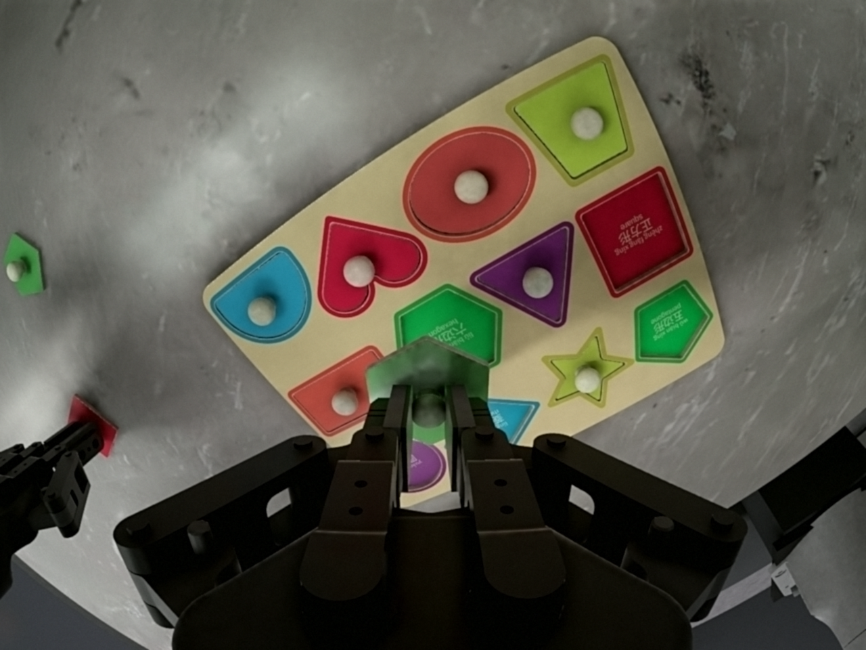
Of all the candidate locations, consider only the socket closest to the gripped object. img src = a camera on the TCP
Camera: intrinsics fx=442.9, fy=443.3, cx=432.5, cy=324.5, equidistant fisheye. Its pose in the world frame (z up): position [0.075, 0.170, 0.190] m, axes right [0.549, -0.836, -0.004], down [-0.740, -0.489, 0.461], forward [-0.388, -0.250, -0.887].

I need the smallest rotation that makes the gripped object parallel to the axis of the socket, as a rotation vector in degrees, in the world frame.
[-3, 2, 0]

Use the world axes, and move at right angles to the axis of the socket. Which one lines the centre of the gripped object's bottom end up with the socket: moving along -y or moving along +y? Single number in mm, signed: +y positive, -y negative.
-10.8

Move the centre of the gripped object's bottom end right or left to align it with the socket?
right

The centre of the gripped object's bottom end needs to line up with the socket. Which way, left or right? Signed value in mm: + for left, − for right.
-8.9

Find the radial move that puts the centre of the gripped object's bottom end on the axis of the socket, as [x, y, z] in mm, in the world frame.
[0.0, -10.8, 0.0]

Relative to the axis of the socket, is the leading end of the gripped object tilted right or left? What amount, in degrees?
left, 1.0°

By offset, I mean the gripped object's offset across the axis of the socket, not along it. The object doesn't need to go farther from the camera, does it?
Yes, it does.

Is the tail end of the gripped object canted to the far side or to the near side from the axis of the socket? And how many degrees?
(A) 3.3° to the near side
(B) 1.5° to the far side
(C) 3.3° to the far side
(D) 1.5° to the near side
C
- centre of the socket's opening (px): [449, 339]
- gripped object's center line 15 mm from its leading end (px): [428, 419]
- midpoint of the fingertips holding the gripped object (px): [428, 417]
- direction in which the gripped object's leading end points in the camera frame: [-0.02, -0.51, 0.86]
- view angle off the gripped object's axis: 39.4°
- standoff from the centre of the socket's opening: 50.3 mm
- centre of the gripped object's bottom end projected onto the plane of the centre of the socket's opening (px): [429, 328]
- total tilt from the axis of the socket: 3.5°
